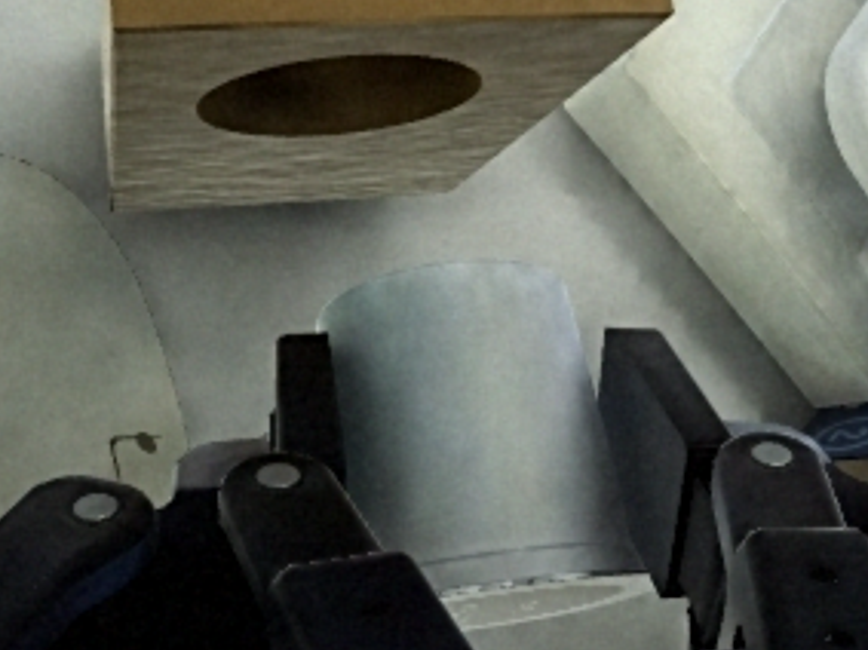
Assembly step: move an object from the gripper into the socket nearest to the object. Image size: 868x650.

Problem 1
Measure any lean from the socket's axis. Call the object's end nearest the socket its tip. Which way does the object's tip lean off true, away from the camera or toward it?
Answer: Away
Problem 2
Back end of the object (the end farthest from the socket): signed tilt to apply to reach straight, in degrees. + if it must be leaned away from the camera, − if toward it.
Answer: 15°
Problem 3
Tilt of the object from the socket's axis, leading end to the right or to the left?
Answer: left
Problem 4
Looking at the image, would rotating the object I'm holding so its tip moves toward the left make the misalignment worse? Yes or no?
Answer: Yes
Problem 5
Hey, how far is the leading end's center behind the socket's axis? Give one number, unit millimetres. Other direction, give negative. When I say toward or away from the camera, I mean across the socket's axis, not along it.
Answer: 3.1
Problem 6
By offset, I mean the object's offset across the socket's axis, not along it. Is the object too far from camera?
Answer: Yes
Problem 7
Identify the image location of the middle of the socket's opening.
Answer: (339, 99)
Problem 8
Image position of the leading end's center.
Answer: (440, 307)
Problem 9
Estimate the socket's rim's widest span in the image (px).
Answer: 288
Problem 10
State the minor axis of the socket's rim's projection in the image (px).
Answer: 78
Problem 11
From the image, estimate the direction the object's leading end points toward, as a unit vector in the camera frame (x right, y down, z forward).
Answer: [-0.09, -0.89, 0.45]
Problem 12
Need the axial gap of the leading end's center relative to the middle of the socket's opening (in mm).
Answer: 31.9
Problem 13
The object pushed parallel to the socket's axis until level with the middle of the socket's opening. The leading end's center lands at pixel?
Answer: (417, 96)
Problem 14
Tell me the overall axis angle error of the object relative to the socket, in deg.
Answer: 15
